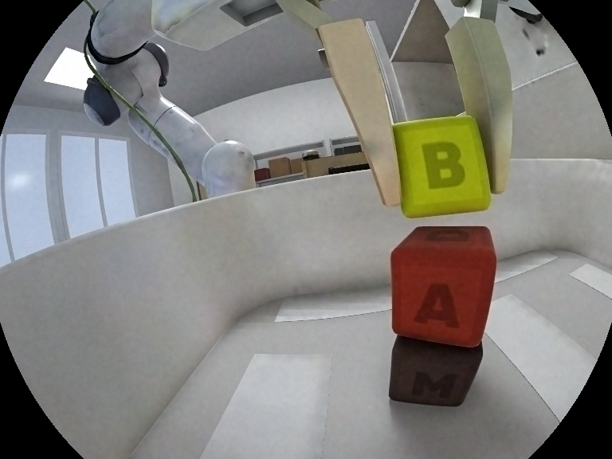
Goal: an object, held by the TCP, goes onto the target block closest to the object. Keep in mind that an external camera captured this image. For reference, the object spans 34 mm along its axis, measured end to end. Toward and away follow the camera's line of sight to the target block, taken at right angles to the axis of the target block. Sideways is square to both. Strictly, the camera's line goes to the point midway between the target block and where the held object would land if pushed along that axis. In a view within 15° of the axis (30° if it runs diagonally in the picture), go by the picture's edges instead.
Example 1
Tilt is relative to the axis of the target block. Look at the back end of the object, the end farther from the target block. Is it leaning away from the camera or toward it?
Away
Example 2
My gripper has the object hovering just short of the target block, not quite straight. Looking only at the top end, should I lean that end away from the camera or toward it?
Toward the camera.
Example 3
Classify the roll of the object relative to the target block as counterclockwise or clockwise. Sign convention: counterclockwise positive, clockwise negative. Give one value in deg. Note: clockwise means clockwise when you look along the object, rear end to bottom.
19
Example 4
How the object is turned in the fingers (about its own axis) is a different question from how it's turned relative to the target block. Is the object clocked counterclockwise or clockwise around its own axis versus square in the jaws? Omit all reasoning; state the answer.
Clockwise
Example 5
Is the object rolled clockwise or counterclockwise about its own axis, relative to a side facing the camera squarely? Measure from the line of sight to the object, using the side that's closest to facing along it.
Counterclockwise
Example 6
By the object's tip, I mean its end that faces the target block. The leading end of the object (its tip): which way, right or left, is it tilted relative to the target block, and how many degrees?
Right, 2°
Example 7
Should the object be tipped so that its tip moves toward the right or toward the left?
Its tip should move toward the left.
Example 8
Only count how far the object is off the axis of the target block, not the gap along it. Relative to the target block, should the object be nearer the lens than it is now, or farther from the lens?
Nearer
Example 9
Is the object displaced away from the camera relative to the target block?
Yes
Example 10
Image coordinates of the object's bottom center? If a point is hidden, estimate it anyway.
(441, 212)
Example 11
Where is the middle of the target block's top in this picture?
(447, 235)
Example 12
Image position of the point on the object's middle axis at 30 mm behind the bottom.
(430, 140)
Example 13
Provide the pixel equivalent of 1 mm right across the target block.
2.7
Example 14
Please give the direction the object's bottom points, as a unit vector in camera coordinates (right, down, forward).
[0.14, 0.99, 0.07]
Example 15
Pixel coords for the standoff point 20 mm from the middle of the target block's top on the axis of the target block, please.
(443, 176)
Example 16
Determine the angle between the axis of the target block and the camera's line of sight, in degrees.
75°
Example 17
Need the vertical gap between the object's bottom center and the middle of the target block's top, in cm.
0.54 cm
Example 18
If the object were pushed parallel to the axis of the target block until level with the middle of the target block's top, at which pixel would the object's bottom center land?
(442, 225)
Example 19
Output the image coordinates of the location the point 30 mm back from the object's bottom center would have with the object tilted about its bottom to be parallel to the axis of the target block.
(432, 138)
